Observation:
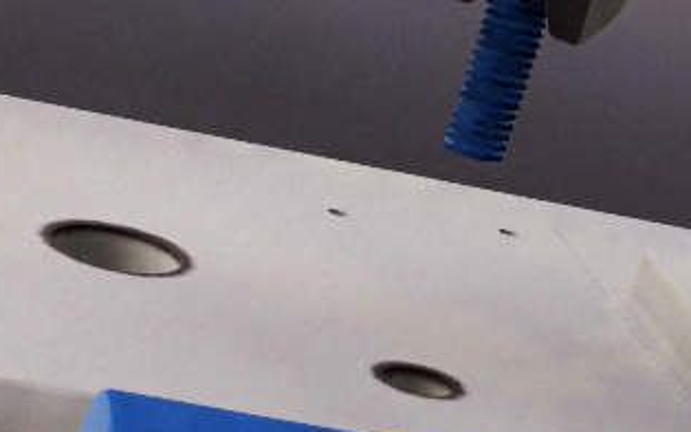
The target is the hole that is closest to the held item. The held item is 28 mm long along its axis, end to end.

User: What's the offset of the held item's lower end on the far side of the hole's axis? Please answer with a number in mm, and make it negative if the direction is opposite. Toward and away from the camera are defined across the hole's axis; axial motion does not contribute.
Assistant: -2.6

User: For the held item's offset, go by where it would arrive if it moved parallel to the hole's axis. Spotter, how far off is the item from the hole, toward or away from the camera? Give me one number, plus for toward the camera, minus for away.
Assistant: +2.6 mm

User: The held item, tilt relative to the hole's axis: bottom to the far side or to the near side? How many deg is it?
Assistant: 6° to the near side

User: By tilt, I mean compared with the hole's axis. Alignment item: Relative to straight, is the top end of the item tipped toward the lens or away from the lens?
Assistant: The top end is tipped 6° away from the lens.
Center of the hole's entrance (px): (418, 380)
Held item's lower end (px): (471, 154)
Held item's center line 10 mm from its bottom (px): (496, 75)
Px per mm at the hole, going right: 7.8
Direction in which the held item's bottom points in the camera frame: [-0.28, 0.92, 0.27]
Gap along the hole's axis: 30.7 mm
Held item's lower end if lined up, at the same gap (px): (482, 152)
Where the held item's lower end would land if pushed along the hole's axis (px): (407, 384)
